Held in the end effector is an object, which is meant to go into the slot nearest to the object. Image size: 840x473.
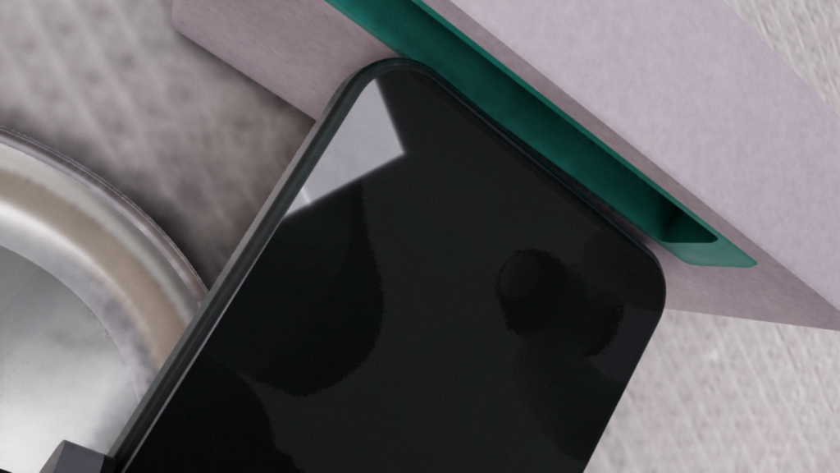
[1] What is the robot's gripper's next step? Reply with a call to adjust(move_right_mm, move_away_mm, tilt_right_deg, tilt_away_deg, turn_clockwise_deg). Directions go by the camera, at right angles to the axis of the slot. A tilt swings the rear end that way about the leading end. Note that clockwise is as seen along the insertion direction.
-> adjust(-7.1, -12.6, 4, -4, -5)
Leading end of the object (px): (546, 169)
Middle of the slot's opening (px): (524, 116)
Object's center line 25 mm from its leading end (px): (476, 293)
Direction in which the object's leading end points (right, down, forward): [0.50, -0.85, 0.13]
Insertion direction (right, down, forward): [0.44, -0.87, 0.20]
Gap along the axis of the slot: 1.3 mm
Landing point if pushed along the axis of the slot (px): (549, 163)
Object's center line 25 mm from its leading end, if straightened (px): (486, 297)
